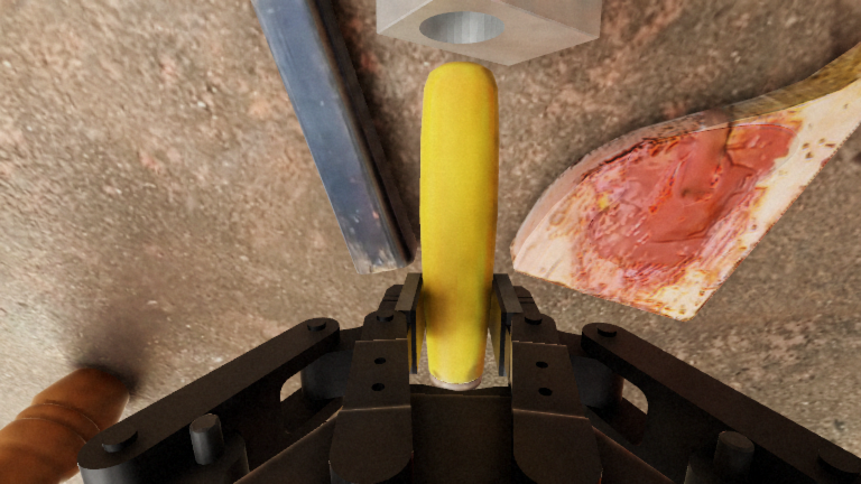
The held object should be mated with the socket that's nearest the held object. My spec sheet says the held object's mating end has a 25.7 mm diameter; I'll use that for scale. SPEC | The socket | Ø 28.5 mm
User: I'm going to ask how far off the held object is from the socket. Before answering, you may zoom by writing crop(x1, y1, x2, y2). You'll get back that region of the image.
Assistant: crop(310, 0, 790, 480)
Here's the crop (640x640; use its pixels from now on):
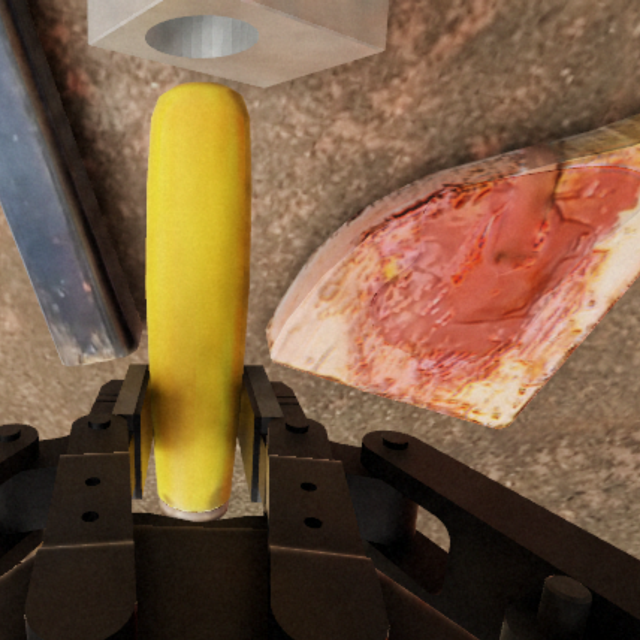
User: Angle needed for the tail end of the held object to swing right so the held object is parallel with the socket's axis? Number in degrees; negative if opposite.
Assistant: -0.4
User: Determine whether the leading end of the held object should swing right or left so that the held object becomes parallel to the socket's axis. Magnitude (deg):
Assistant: right, 0.4°
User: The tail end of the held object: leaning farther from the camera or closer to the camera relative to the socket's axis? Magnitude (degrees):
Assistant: farther, 3.4°
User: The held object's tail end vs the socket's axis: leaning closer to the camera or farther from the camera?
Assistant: farther
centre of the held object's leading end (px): [200, 86]
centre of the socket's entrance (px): [201, 38]
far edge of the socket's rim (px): [201, 58]
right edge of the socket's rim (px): [259, 38]
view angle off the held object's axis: 78.3°
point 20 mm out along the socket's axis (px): [199, 122]
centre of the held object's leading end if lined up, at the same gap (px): [200, 89]
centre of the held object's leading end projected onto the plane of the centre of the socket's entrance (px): [202, 35]
